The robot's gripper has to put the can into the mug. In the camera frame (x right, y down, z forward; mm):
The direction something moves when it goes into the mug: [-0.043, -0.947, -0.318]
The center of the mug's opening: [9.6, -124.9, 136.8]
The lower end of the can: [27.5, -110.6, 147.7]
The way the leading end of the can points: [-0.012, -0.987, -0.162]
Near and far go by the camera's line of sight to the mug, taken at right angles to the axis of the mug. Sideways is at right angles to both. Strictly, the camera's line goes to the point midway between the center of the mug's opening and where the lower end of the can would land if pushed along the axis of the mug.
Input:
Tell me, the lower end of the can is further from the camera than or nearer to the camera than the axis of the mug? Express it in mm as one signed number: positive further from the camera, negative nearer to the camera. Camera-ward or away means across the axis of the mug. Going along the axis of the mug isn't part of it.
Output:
8
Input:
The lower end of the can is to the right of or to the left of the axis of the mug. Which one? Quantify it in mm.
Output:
16 mm right
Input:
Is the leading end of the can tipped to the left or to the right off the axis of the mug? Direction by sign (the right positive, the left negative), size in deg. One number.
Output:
0.6
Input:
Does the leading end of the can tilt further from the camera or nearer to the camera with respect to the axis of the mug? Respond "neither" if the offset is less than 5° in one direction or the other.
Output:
Further
